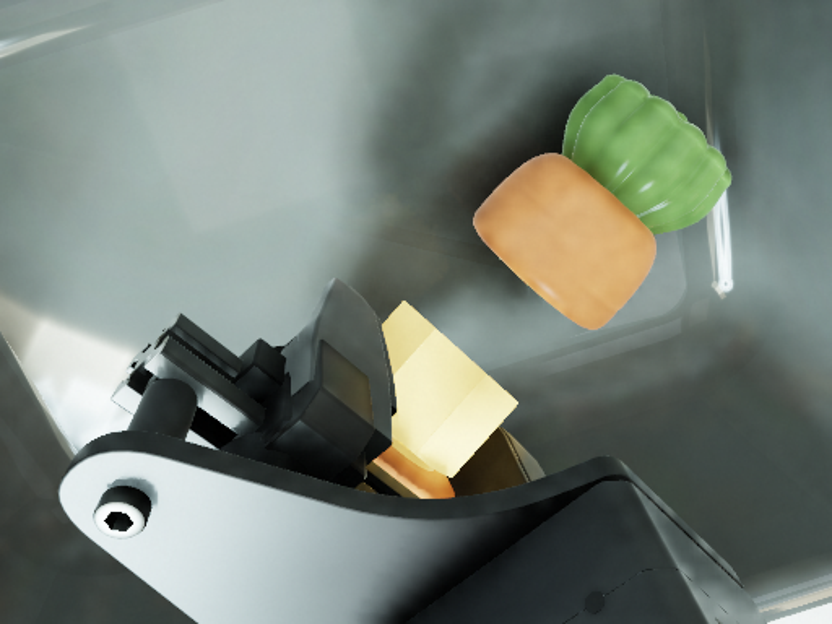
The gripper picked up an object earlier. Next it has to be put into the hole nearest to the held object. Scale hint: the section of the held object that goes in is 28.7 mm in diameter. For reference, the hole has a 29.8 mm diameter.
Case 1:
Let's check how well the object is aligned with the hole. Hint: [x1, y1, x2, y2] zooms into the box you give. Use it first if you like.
[360, 170, 690, 500]
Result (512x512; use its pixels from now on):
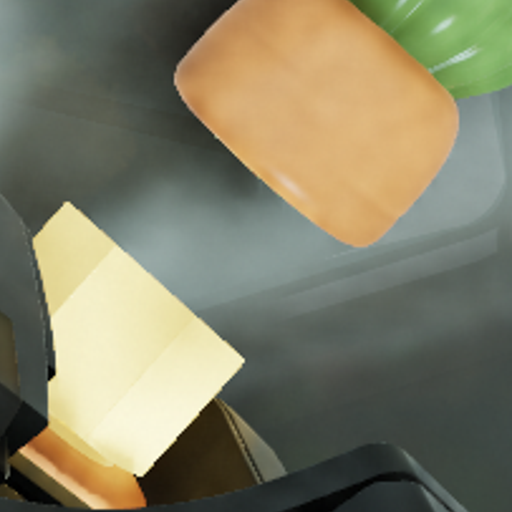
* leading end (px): (155, 279)
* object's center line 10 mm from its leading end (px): (103, 338)
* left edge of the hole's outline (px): (181, 92)
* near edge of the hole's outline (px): (256, 173)
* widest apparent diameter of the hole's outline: 220 px
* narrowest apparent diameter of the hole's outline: 20 px
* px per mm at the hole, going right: 7.3
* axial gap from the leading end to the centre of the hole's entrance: 18 mm
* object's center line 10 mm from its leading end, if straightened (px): (104, 335)
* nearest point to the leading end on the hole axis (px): (178, 258)
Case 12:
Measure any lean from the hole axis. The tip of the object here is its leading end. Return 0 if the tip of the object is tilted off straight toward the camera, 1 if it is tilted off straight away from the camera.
1
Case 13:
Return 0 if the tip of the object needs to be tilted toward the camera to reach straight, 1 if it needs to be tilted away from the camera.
0
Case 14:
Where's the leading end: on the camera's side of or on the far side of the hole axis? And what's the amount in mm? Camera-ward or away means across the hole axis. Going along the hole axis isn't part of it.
Hard to tell from this view: somewhere between 25 mm to the camera's side and 9 mm to the camera's side. I'd look again from closer, or from another side.
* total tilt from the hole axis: 13.6 degrees
